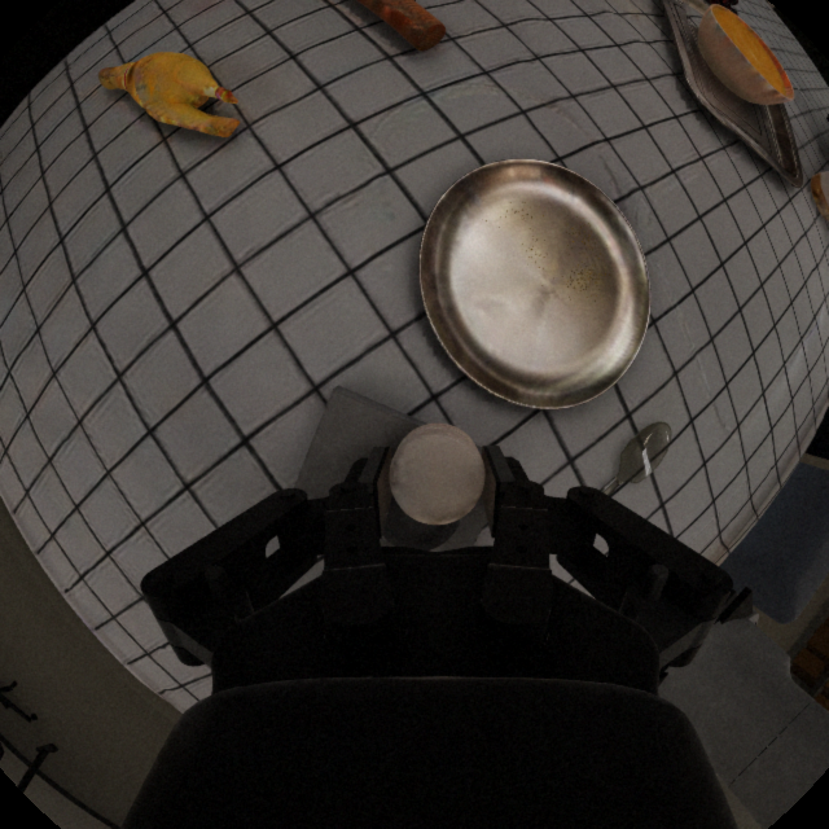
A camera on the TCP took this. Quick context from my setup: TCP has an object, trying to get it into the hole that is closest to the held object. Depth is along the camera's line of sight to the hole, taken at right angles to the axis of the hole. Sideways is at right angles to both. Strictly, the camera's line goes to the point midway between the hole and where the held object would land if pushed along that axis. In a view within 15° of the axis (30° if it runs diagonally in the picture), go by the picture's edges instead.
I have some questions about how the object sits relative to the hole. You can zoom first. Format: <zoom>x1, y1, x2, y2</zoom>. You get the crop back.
<zoom>260, 350, 590, 680</zoom>
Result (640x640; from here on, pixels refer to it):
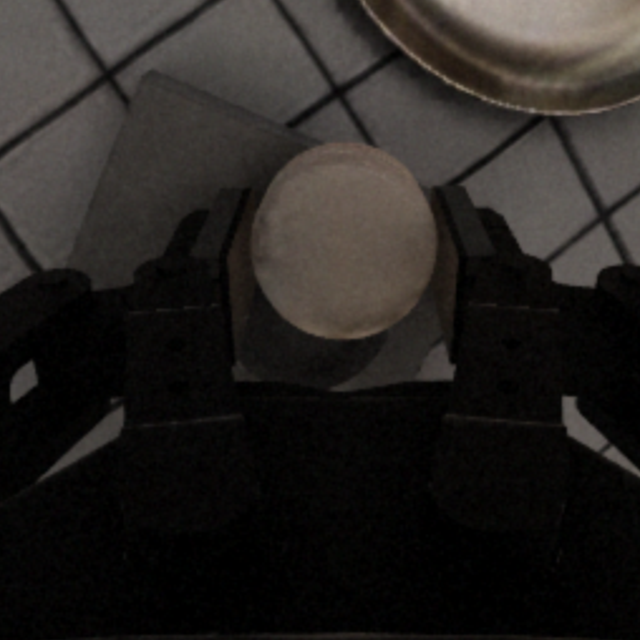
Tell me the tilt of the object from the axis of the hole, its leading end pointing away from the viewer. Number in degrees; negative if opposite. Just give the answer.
+4
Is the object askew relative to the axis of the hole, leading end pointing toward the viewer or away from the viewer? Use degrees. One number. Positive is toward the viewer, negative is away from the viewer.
-4
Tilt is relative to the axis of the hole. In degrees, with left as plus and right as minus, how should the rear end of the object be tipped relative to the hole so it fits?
-8°
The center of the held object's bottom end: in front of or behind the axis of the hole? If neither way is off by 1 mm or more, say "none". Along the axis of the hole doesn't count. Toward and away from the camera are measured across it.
in front
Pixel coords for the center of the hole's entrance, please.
(309, 314)
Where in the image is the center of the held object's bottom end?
(343, 228)
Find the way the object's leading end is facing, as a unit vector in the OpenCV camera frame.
[0.06, -0.12, 0.99]
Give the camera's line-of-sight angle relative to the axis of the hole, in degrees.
24°
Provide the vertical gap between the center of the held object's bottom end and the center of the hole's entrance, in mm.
7.8 mm
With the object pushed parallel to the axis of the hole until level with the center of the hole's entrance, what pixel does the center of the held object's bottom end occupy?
(338, 218)
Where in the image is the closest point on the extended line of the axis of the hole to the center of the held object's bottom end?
(313, 327)
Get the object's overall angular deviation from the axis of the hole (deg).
9°
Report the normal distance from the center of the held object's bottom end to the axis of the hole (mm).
24.9 mm
